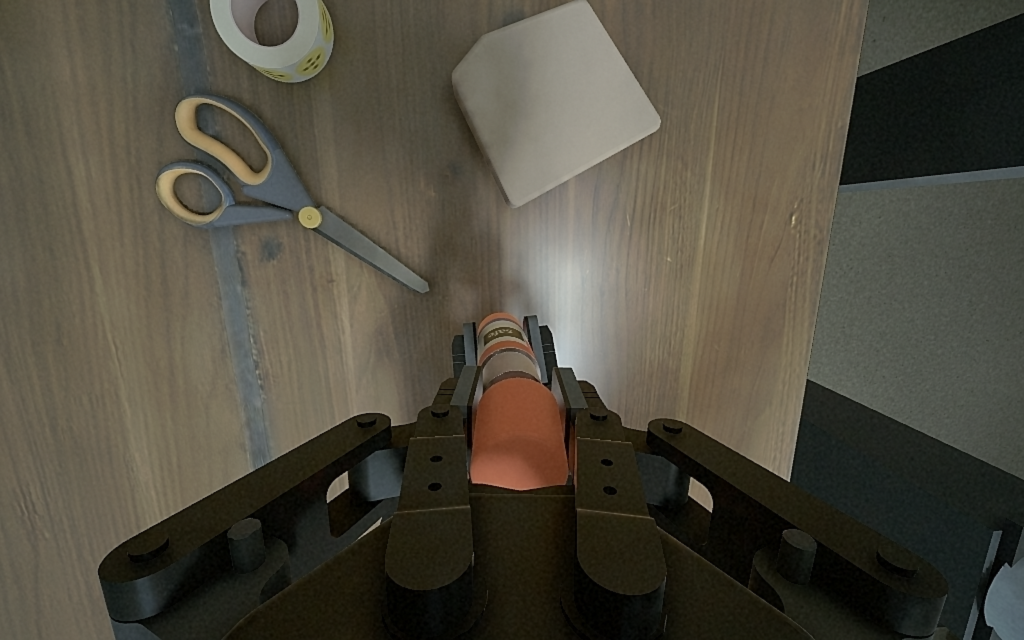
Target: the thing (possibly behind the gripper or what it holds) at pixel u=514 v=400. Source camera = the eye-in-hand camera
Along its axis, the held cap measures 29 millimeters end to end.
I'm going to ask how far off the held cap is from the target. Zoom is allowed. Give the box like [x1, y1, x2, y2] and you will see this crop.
[410, 300, 600, 490]
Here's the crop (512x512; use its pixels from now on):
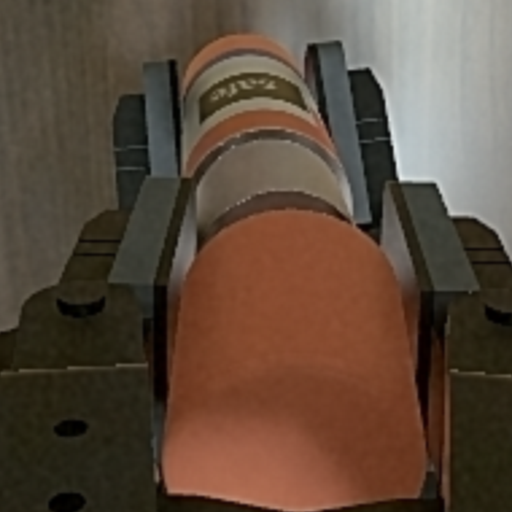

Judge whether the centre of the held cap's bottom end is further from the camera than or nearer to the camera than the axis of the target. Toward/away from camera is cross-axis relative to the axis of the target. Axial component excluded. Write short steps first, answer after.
Leading end at [290, 305], target at [281, 272]
Gap along the axis ≈ 17.2 mm
Pushed straight on, it lands at [278, 250]
Its miss has a component of 21.0 px nearer to the camera
Scale that way ≈ 6.75 px/mm
Offset = 21.0 / 6.75 = 3.1 mm
Answer: nearer

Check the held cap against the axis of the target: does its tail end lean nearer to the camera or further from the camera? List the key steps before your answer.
Leading end at [290, 305]
20 mm back along its center line: [293, 413]
If it were straight, that would be at [308, 388]
The difference has a component of 23.0 px further from the camera
At about 8.5 px/mm, that's 23.0 / 8.5 = 2.7 mm
Its tail end leans asin(2.7 / 20) = 8° that way, so its leading end points nearer to the camera
Answer: further

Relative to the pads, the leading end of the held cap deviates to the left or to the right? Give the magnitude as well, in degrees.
0 degrees

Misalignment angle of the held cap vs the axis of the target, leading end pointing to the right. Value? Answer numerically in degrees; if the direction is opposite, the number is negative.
+6

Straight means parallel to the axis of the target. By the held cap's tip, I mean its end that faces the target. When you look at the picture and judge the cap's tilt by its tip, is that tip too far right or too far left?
The tip is too far right.

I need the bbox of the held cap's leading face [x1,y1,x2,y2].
[180, 209, 400, 395]

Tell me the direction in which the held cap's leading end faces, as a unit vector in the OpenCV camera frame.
[0.00, -0.37, 0.93]

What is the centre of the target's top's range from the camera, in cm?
16.0 cm
